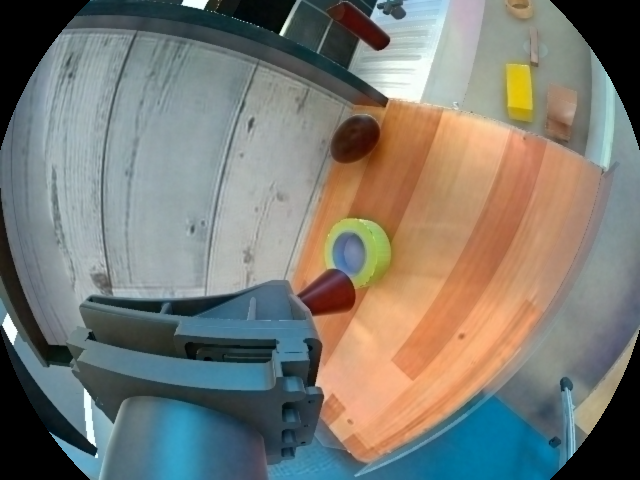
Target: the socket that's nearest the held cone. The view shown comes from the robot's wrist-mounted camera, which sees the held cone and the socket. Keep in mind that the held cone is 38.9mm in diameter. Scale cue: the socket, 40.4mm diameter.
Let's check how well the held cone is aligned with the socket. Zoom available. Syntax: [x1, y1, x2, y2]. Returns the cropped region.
[240, 180, 410, 350]
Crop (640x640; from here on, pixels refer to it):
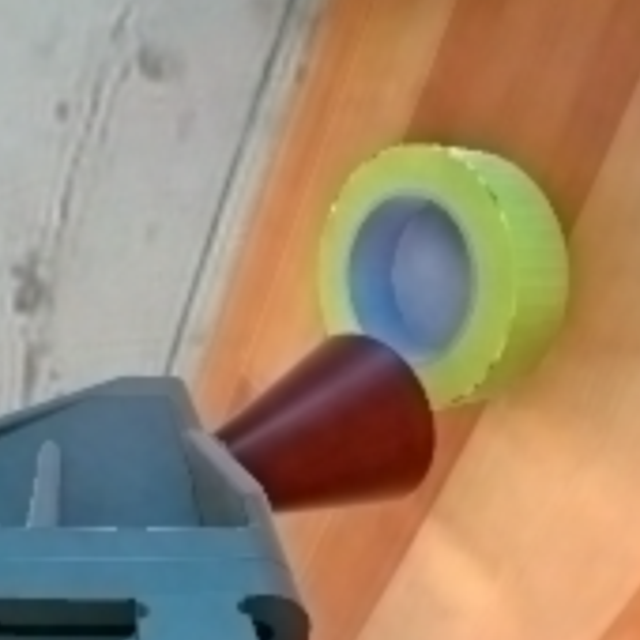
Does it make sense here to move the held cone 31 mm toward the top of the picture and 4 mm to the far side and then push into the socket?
No. Swing the held cone's rear end 9 deg toward the top of the picture and 3 deg to the far side, pivoting on its leading end. Then make that move, and push it straight in.
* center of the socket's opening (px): (406, 278)
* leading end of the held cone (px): (365, 418)
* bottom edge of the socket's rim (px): (415, 361)
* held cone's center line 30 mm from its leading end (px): (265, 460)
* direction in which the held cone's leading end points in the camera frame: [0.69, -0.12, 0.71]
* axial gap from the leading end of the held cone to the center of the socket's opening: 22 mm
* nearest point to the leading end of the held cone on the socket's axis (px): (338, 280)
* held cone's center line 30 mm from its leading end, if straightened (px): (256, 438)
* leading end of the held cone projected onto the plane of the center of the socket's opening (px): (432, 405)
